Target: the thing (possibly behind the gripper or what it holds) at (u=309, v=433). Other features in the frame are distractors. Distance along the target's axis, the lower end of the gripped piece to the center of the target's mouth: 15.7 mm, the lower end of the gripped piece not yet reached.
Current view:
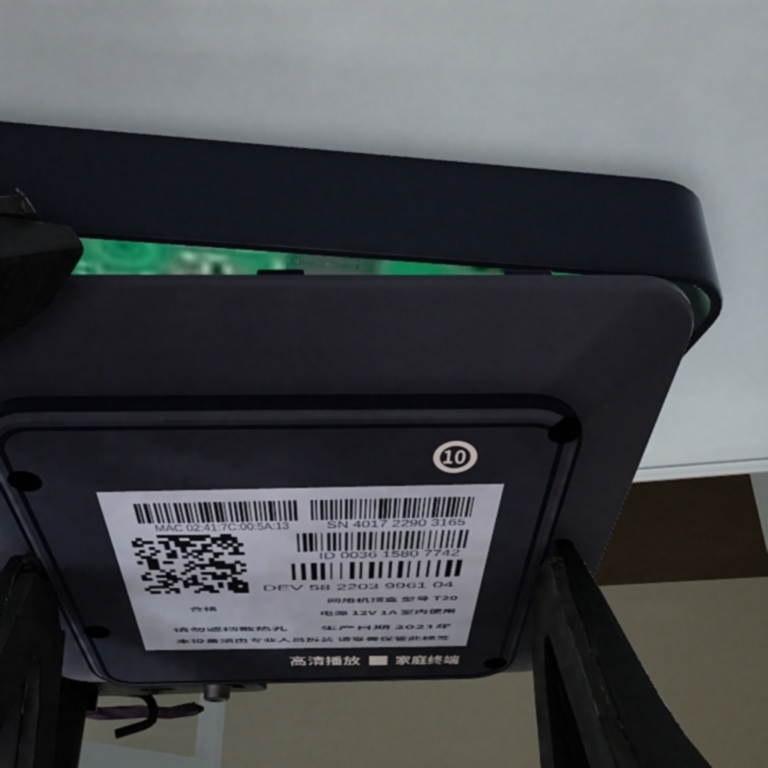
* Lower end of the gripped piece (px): (299, 513)
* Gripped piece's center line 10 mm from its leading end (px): (297, 564)
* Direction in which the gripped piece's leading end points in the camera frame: [-0.04, -0.72, 0.70]
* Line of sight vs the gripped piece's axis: 55°
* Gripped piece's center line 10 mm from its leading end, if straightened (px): (296, 571)
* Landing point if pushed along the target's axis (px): (303, 430)
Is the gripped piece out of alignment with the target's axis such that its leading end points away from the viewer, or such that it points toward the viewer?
Away
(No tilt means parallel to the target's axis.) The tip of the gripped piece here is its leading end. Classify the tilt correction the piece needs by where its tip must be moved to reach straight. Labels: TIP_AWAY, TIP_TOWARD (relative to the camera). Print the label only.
TIP_TOWARD
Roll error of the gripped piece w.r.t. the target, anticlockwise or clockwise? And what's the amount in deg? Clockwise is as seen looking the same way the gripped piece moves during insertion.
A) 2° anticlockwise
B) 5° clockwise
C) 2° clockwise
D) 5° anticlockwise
D
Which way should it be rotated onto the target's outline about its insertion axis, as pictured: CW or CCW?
CW
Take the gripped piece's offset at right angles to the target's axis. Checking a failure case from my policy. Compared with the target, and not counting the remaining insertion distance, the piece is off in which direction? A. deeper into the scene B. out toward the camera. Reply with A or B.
B
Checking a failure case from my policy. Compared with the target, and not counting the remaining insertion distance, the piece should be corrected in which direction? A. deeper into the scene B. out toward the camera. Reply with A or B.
A
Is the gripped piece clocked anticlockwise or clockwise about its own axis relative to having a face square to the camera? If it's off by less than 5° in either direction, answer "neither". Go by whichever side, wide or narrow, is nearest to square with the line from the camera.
neither
